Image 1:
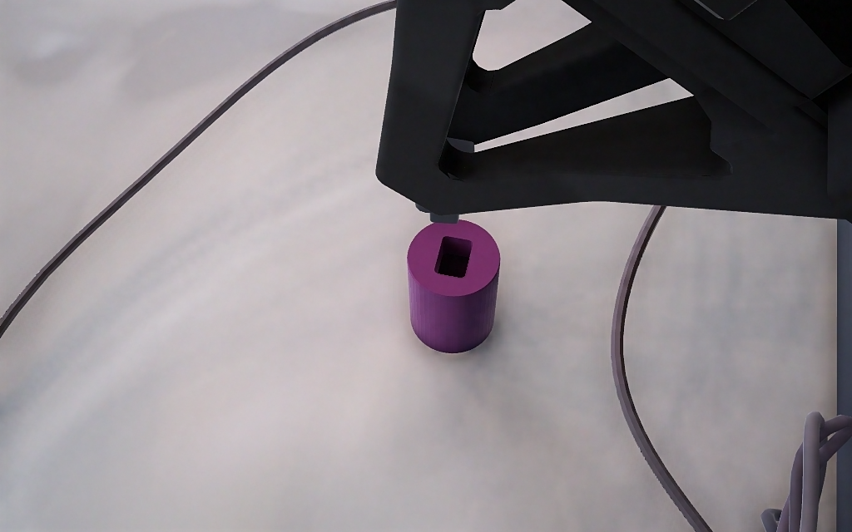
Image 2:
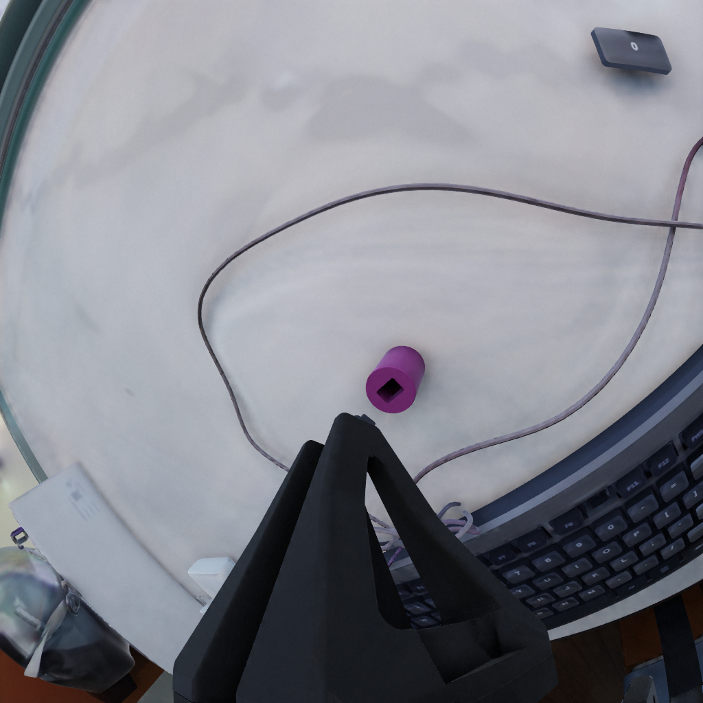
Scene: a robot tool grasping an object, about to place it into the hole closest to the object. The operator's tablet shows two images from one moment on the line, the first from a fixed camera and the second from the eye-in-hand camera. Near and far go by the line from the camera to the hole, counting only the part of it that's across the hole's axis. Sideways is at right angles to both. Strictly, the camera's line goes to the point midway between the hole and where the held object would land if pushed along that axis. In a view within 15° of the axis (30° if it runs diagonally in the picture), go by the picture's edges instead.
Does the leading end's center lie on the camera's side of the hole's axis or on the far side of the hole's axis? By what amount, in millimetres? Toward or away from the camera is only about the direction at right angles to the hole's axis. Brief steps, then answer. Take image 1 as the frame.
Image 1: leading end at (445, 205), hole at (453, 256)
Image 2: leading end at (362, 426), hole at (390, 391)
Let g be the gap along the axis, d the offset away from image 1's camera, and s the offset to the right in image 1
s ≈ -1.8 mm
In image 1 it looks 9.8 mm out along the axis: 0.54 g + 0.84 d + 0.01 s = 9.8
In image 2 it looks 14.7 mm out along the axis: 0.48 g - 0.87 d + 0.11 s = 14.7
Solving: g = 24.1 mm, d = -3.8 mm
=> Camera's side, 3.8 mm

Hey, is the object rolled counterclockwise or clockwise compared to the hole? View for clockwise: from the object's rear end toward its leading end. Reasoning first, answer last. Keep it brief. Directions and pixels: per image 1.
Across its leading end, its midline runs from (431, 204) to (460, 205)
Matched to the hole, that would run from (431, 202) to (460, 207)
So it's rolled about 7° counterclockwise
=> Counterclockwise

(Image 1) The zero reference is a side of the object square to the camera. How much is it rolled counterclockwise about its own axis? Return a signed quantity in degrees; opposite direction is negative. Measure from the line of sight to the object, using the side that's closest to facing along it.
-5
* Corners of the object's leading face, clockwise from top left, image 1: (433, 186), (462, 188), (458, 224), (429, 222)
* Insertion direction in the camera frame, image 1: [0.01, 0.53, 0.85]
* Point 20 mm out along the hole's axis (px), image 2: (376, 415)
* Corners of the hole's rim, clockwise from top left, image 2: (375, 392), (392, 377), (404, 389), (387, 404)
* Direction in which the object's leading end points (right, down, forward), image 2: [0.33, -0.30, 0.89]
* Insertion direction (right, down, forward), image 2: [0.33, -0.32, 0.89]
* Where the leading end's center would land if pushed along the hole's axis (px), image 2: (381, 395)
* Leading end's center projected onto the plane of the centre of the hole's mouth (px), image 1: (445, 271)
